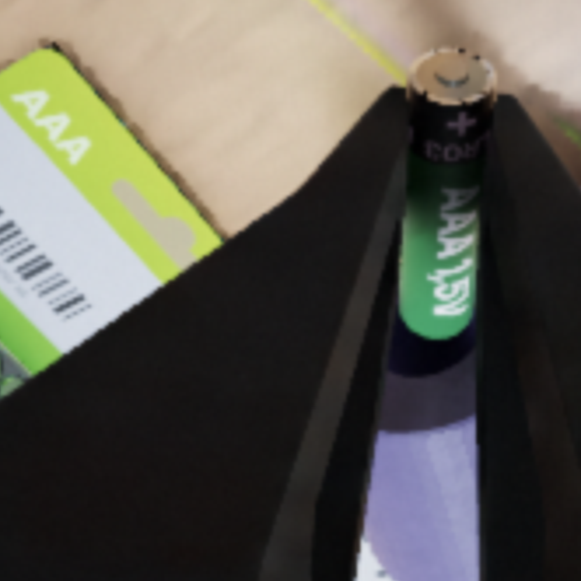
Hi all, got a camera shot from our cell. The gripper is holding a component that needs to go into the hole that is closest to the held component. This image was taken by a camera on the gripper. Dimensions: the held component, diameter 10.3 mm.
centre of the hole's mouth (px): (426,333)
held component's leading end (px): (436,308)
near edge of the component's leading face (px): (443,340)
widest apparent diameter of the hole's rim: 112 px
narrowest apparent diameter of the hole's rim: 79 px
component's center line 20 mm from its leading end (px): (442,212)
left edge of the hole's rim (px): (372,350)
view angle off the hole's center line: 47.7°
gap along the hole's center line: 5.6 mm
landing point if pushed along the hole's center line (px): (444,338)
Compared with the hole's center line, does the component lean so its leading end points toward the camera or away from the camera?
away
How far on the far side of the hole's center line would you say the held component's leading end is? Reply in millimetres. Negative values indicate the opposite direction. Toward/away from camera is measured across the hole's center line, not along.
-2.1
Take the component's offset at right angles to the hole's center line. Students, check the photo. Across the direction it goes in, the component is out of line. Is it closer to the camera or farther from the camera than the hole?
Closer
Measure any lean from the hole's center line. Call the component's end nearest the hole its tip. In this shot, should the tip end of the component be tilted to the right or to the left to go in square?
It should be tilted to the right.
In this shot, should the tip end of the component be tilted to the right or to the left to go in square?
It should be tilted to the right.
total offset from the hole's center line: 3.1 mm
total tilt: 19.2°
